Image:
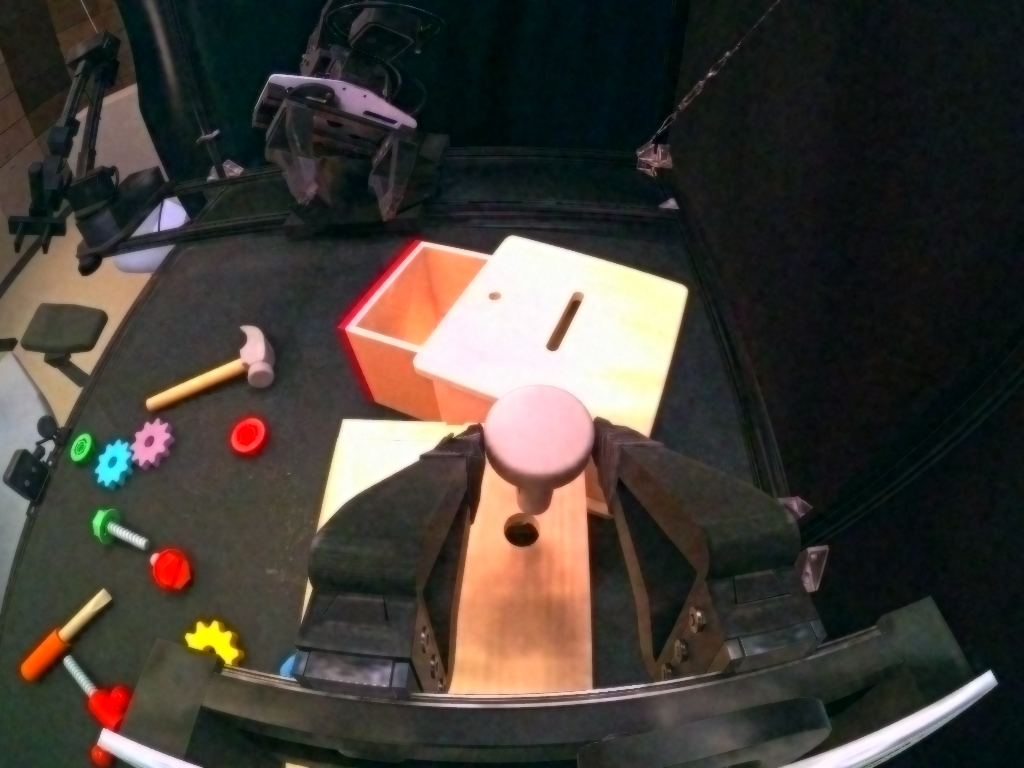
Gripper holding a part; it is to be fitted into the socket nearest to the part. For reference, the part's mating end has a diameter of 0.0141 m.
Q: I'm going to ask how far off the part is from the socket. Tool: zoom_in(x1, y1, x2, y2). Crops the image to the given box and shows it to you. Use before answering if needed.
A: zoom_in(450, 400, 610, 560)
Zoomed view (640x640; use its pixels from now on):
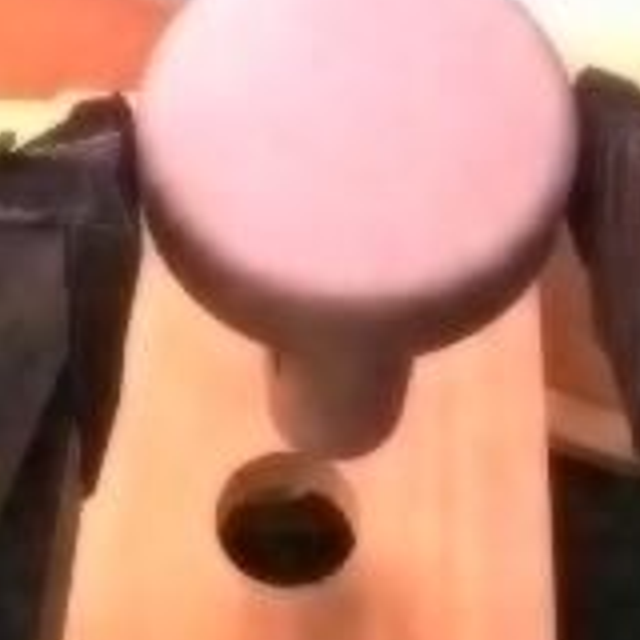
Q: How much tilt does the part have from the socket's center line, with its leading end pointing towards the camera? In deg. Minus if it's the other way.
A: +1
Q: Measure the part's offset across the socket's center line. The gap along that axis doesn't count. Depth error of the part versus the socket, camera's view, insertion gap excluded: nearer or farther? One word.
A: farther
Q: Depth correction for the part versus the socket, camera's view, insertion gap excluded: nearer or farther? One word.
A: nearer
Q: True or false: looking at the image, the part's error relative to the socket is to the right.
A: True
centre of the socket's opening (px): [288, 518]
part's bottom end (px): [335, 400]
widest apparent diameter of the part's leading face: 137 px
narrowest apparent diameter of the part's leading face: 124 px
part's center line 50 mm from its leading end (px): [356, 143]
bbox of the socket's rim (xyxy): [215, 451, 361, 587]
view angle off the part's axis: 23°
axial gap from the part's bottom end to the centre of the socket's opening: 26.2 mm
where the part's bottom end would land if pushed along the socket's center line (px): [326, 488]
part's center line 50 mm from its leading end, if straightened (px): [359, 151]
